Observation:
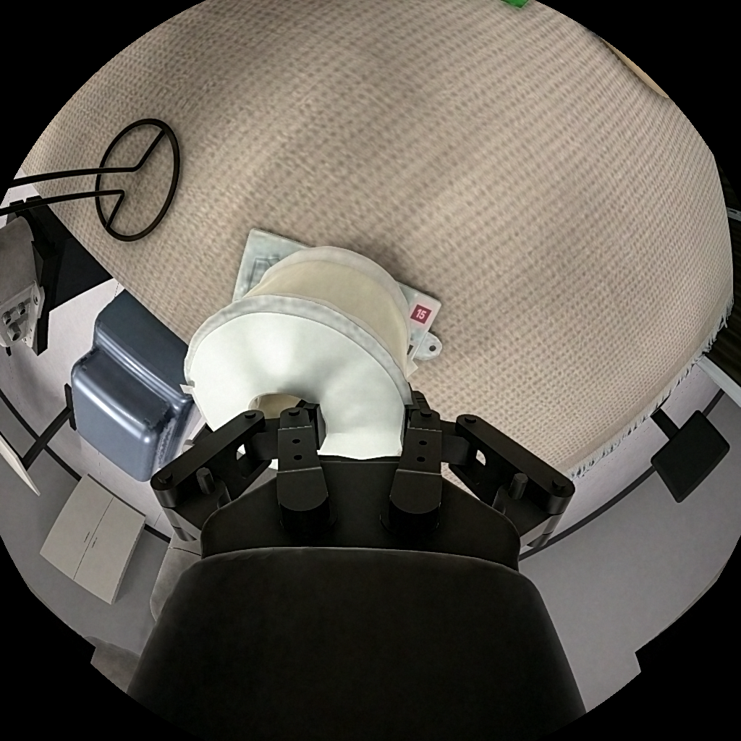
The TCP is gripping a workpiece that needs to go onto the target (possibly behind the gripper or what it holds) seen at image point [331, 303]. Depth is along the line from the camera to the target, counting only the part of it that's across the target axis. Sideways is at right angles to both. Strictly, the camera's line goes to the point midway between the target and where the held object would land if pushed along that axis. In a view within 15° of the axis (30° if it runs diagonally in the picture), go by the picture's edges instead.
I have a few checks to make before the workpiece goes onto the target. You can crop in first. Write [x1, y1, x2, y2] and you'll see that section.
[180, 170, 540, 530]
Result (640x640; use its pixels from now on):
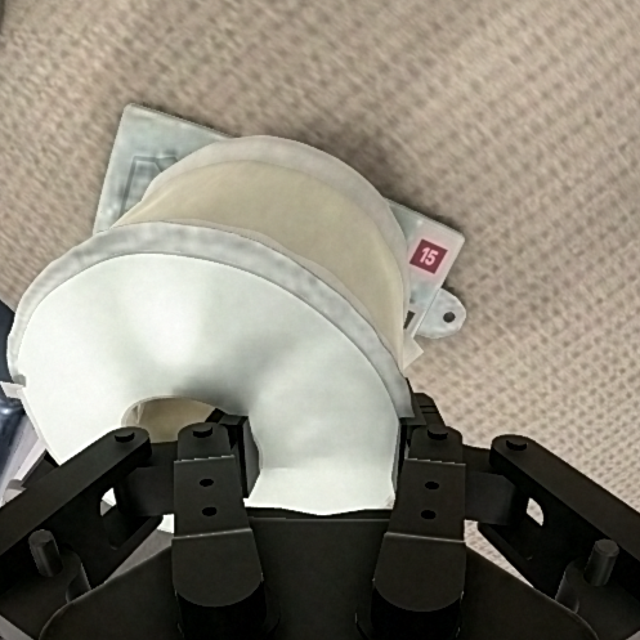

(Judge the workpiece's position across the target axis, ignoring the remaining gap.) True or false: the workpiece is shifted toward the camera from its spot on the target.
False

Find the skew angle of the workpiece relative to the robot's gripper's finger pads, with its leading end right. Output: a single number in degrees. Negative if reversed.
6.1

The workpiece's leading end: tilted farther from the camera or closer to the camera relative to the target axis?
Closer

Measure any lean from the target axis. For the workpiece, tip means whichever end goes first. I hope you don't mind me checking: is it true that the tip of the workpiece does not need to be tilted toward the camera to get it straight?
Yes

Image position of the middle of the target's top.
(269, 237)

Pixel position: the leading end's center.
(256, 278)

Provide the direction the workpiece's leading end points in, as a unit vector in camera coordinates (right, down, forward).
[0.11, -0.61, 0.79]

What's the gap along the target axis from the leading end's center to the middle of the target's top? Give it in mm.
22.0 mm

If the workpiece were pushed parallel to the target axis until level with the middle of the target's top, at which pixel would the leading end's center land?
(262, 260)

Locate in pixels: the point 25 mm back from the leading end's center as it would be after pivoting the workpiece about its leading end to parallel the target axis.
(247, 302)

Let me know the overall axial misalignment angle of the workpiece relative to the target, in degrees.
8.5
